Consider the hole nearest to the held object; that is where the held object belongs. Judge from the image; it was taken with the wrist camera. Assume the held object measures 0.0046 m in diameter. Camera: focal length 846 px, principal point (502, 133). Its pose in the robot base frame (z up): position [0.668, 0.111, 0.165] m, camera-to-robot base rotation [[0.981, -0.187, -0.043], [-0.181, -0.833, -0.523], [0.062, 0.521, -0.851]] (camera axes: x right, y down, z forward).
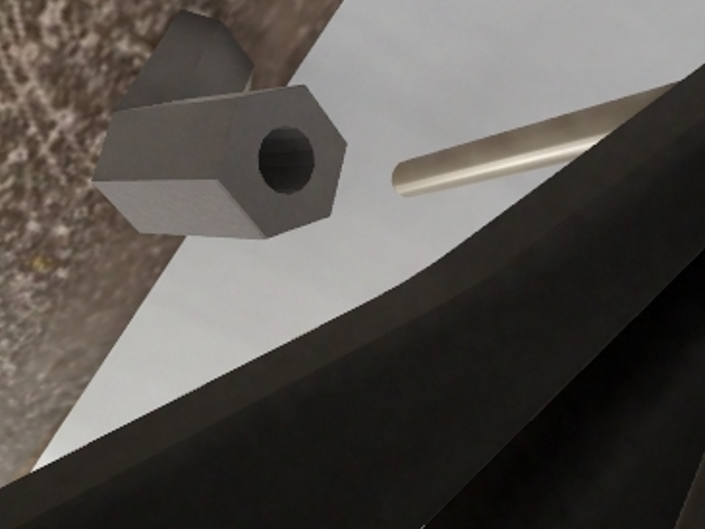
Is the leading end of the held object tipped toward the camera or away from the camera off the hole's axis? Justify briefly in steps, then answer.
If it were straight, the held object would be seen about 44° from end-on
It's seen about 34° from end-on
Its rear end leans 44 - 34 = 10° toward the camera, so its leading end points away from the camera
Final answer: away

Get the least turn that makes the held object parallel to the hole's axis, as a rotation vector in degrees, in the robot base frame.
[6, 4, -11]

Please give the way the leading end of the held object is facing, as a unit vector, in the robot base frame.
[-0.69, -0.43, -0.58]

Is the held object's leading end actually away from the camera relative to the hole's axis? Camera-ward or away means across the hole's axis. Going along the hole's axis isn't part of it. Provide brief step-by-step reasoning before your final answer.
Leading end at (403, 180), hole at (287, 160)
Gap along the axis ≈ 26.6 mm
Pushed straight in, it lands at (271, 182)
Its miss has a component of 16.1 px toward the camera
Scale that way ≈ 5.87 px/mm
Offset = 16.1 / 5.87 = 2.7 mm
Final answer: no

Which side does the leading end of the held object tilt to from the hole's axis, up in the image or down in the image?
down

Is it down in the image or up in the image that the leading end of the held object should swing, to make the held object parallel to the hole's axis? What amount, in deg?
up, 8 deg

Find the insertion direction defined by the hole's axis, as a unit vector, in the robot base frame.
[-0.80, -0.23, -0.56]

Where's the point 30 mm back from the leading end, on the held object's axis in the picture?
(577, 135)

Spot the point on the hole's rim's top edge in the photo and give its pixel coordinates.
(286, 125)

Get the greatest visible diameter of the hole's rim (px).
68 px

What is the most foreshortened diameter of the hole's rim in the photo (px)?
56 px

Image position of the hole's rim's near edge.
(257, 160)

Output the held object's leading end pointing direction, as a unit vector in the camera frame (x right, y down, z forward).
[-0.64, 0.18, 0.75]

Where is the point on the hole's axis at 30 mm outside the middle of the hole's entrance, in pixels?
(439, 154)

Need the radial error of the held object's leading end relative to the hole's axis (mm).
4.1 mm

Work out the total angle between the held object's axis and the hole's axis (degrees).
13 deg
